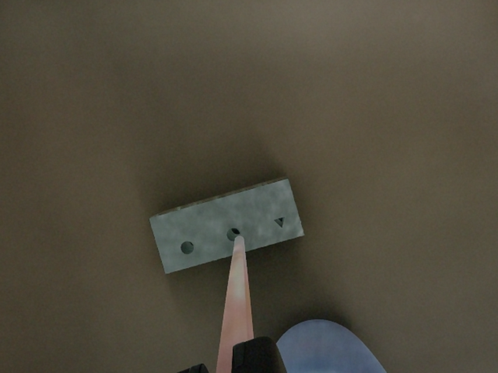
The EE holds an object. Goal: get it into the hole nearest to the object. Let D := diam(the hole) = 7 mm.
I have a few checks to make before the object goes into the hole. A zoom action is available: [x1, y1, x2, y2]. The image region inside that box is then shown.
[190, 190, 290, 290]
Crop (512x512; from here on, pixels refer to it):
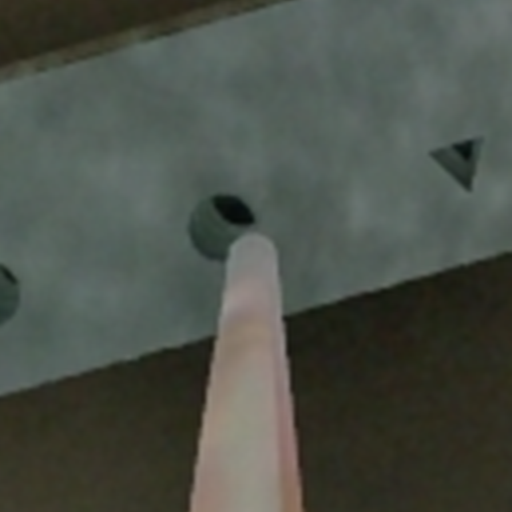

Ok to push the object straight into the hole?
Not yet. Swing the object's back end 4° left, pivoting on its leading end. Move the object 3.8 mm left and 1.6 mm up in the image. Then slide it straight in.

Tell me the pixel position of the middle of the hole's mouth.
[221, 228]

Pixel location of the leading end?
[252, 254]

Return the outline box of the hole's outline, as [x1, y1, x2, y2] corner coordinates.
[188, 194, 255, 262]

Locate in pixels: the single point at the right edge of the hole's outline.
[255, 228]

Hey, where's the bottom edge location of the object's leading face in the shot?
[252, 277]

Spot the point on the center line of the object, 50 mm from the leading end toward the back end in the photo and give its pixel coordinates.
[251, 339]

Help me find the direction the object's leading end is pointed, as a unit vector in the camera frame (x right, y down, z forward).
[-0.02, -0.04, 1.00]

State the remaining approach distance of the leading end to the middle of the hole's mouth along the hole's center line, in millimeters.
Unclear when looking along the axis: about 0 to 12 mm. A look from the side would help.

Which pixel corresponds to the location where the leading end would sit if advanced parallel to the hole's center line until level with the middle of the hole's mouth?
[258, 244]

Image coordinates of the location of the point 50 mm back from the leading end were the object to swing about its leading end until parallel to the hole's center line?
[205, 348]
